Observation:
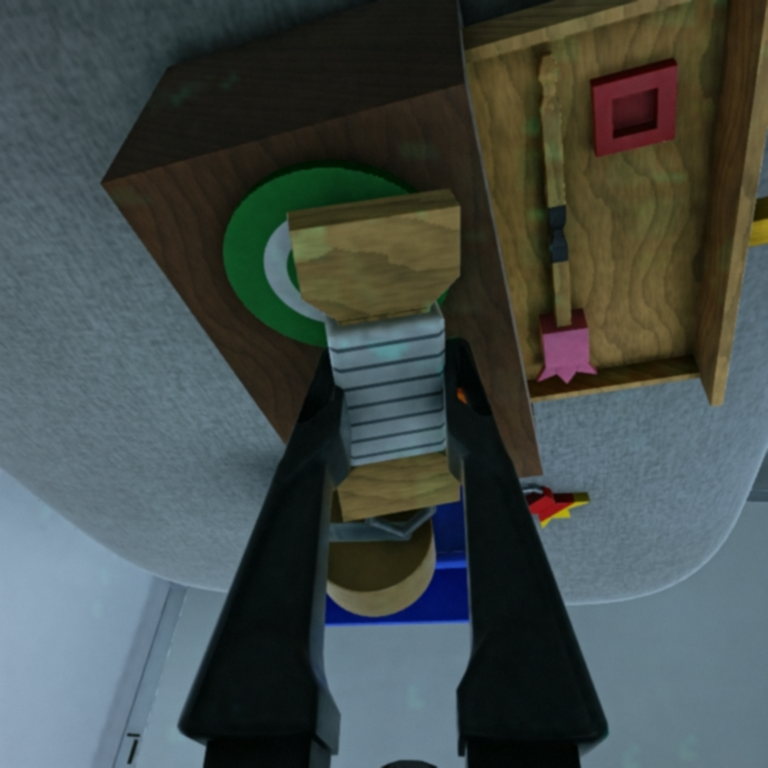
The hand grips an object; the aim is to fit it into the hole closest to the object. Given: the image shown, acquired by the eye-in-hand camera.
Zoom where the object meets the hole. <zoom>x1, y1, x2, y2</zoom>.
<zoom>260, 310, 540, 590</zoom>
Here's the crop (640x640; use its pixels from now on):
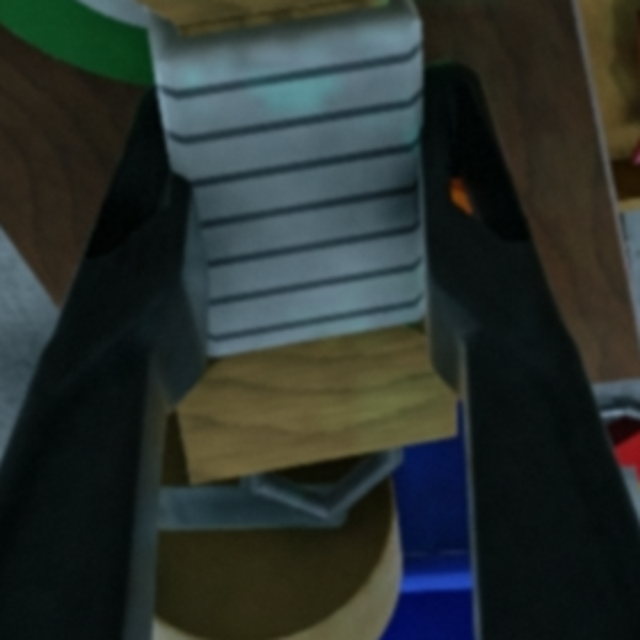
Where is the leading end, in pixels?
x=326, y=517
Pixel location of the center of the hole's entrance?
x=250, y=506
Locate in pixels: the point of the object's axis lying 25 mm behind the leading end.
x=313, y=377
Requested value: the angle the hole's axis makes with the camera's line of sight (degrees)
28.1
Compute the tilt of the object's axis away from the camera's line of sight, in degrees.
36.3
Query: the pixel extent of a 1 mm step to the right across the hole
8.2
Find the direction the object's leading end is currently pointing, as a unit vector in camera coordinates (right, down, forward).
[0.08, 0.76, 0.65]
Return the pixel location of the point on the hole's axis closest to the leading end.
x=248, y=500
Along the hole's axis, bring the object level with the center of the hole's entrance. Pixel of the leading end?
x=327, y=522
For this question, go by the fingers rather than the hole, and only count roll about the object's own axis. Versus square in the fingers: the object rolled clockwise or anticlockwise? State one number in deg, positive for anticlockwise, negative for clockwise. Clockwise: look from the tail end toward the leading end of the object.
+11.3
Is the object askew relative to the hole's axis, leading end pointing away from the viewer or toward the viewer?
toward
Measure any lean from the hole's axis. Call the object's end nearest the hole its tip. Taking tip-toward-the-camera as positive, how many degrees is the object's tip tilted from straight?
8.9 degrees
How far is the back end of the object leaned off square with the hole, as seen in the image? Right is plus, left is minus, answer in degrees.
3.9°
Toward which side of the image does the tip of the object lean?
Left
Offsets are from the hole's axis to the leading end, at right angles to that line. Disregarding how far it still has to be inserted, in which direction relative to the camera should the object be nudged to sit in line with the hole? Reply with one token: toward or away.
away
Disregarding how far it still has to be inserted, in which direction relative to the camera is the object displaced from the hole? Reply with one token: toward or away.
toward
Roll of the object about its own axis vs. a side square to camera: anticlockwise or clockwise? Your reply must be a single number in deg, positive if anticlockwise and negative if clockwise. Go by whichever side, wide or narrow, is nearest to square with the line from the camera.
+6.3
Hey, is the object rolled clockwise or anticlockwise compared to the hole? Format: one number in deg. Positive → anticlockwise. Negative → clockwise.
+12.6
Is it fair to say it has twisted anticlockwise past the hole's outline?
Yes
